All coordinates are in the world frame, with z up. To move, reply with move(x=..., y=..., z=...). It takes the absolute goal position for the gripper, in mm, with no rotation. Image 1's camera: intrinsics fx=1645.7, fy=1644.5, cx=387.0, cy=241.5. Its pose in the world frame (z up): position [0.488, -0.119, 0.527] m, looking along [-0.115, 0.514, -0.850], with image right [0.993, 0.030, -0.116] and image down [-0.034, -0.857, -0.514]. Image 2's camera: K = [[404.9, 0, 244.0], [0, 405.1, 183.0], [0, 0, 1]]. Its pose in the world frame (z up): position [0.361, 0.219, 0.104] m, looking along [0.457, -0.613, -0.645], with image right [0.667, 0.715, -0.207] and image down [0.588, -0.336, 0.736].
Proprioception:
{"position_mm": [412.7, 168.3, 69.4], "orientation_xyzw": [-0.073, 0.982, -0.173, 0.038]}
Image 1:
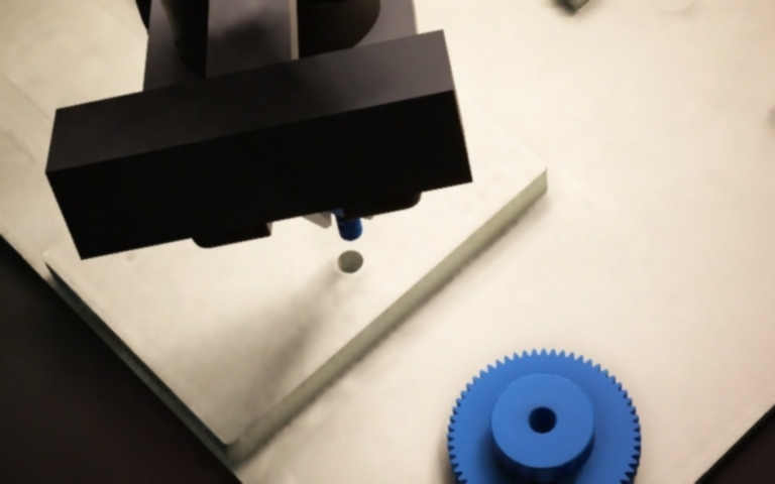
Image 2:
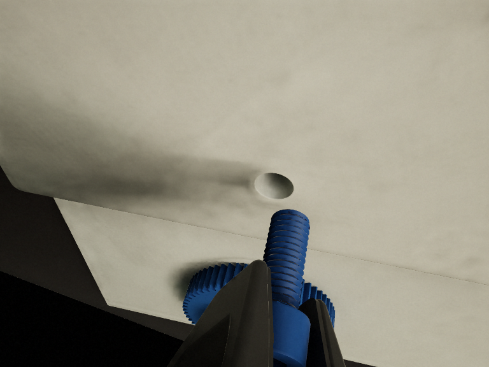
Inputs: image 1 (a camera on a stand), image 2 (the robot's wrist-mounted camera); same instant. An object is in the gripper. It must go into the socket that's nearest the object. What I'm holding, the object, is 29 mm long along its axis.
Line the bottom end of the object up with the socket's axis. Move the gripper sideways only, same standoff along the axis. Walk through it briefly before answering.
Now at [412.7, 168.3, 69.4]
Move by [-1.6, -5.6, 0.0]
x: 412.7 - 1.6 = 411.1
y: 168.3 - 5.6 = 162.7
z: 69.4 + 0.0 = 69.4
=> move(x=411.1, y=162.7, z=69.4)
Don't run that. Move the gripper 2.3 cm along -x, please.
move(x=389.7, y=168.3, z=69.4)
